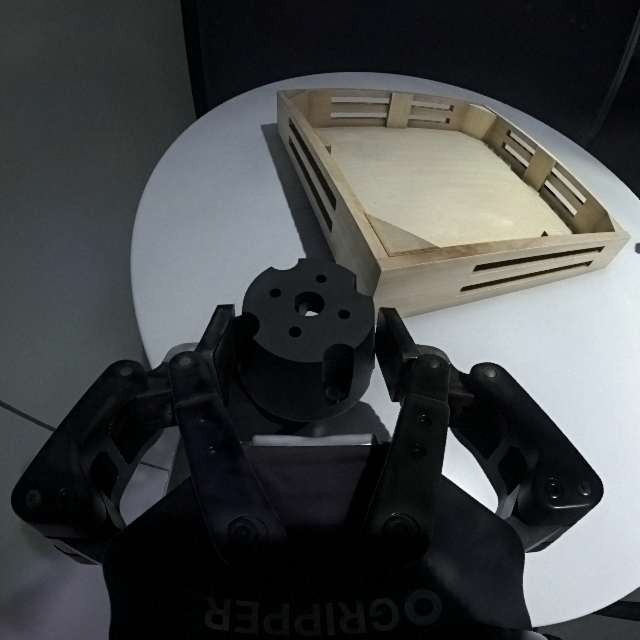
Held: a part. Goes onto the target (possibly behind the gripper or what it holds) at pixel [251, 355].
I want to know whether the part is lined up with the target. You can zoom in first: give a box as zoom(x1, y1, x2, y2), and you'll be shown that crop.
zoom(30, 130, 420, 520)
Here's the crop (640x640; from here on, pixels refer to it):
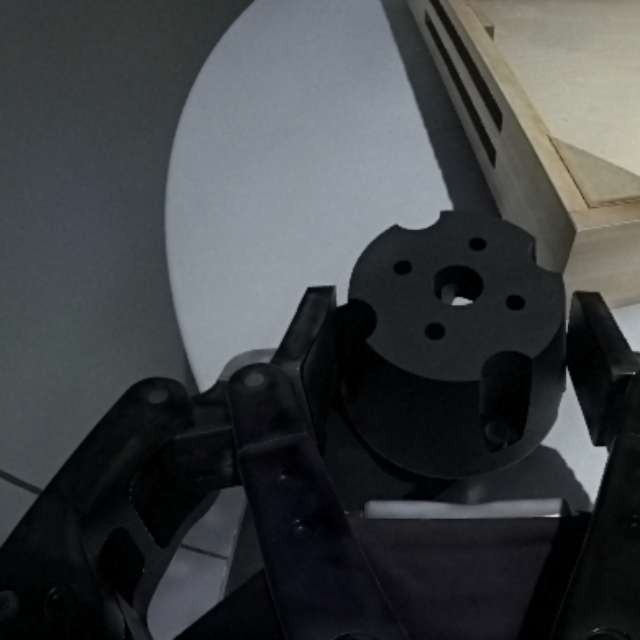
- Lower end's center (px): (453,370)
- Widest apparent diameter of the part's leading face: 224 px
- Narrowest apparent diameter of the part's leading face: 195 px
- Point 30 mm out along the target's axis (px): (345,314)
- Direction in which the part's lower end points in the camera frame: [-0.06, 0.59, 0.81]
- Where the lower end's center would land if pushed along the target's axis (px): (453,374)
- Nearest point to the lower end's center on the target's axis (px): (361,365)
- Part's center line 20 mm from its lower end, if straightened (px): (454,334)

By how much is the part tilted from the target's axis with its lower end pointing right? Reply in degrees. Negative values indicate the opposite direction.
-1

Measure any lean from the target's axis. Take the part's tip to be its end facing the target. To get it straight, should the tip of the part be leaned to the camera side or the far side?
Lean it 4° to the far side.

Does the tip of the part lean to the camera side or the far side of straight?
It leans to the camera side, by 4°.

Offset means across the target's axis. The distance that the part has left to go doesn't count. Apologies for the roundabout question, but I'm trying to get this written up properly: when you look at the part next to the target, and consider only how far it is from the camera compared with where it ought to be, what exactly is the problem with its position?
It's too close to the camera
